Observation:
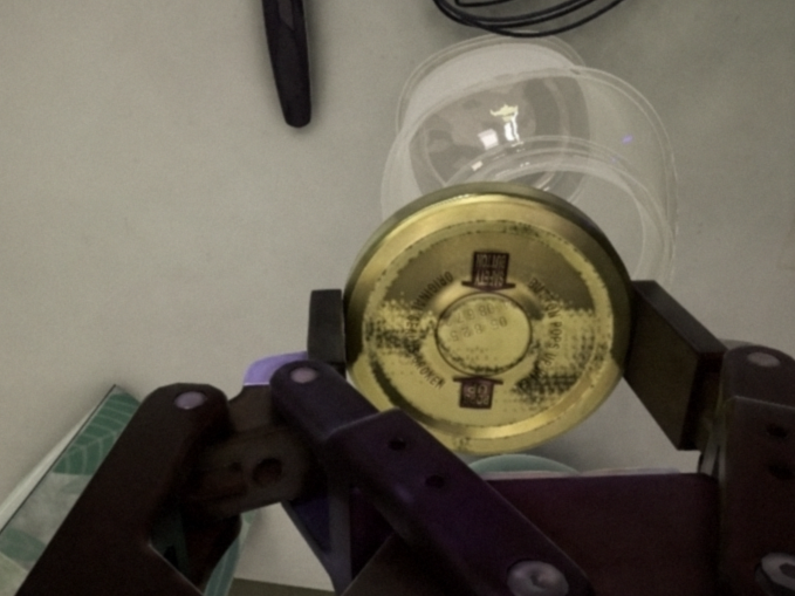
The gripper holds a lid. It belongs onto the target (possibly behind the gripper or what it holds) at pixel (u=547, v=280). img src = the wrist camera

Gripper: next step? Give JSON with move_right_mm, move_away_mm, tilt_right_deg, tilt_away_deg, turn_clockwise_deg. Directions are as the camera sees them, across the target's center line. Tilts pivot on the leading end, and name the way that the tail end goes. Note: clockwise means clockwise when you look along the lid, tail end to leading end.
{"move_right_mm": 17.0, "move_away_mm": -2.5, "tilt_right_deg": -1, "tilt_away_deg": 1, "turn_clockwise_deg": 0}

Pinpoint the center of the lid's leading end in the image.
[481, 318]

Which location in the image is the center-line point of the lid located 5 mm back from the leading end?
[483, 328]

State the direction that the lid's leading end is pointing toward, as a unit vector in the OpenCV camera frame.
[0.10, -0.43, 0.90]

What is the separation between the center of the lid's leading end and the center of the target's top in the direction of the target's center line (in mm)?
7

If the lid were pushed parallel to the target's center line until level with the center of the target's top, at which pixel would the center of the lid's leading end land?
[479, 306]
